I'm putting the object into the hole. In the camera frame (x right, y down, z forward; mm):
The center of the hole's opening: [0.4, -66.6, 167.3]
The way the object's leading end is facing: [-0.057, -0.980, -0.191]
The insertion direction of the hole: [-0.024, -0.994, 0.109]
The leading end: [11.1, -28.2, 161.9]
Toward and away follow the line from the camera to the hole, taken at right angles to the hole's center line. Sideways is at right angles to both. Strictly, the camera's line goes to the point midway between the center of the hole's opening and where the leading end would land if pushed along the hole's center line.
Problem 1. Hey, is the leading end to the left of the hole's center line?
No
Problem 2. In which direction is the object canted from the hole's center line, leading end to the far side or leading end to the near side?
Near side
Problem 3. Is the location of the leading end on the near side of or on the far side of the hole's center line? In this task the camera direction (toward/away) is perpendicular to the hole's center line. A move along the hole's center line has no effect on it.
Near side
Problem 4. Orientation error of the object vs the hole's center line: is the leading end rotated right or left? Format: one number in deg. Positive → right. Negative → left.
-1
